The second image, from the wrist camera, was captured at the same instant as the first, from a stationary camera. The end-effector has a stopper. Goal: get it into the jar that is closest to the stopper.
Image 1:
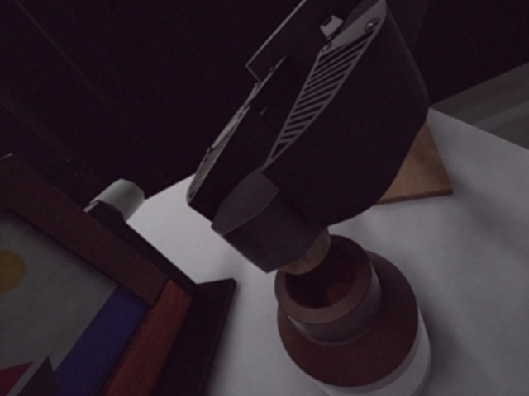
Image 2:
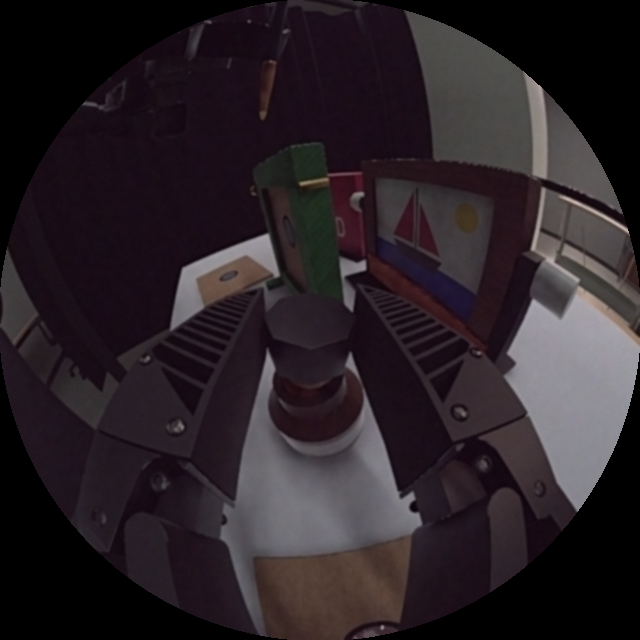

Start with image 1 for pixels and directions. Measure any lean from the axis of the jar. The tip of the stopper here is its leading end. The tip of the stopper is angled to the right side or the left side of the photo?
It is angled to the right side.
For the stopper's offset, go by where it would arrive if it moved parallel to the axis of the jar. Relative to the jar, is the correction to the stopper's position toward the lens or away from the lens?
Toward the lens
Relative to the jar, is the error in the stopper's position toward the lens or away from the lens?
Away from the lens
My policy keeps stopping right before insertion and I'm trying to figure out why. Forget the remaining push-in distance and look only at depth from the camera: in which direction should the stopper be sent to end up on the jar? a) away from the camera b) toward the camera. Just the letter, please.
b
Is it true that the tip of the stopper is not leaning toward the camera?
No
